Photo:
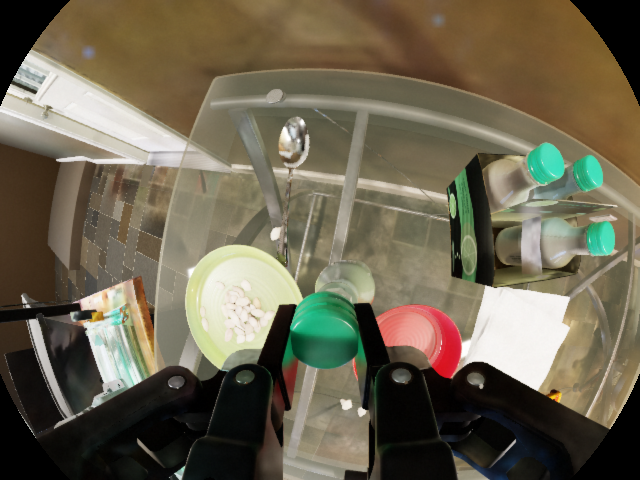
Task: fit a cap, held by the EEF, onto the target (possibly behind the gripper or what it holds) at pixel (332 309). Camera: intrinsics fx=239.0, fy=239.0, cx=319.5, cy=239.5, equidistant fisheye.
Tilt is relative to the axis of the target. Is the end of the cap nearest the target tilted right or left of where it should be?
left
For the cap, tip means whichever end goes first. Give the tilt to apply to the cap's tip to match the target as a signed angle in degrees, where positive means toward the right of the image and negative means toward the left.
+9°
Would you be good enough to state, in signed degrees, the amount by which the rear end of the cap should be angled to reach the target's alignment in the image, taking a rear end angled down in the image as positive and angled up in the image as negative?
-14°
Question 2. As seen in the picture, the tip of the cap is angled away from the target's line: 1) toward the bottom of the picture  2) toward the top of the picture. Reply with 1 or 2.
2
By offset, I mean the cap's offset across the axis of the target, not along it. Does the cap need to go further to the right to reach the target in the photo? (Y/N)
N
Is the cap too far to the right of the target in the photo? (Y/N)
Y
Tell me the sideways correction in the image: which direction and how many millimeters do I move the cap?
Left, 2.2 mm
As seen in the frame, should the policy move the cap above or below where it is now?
Below
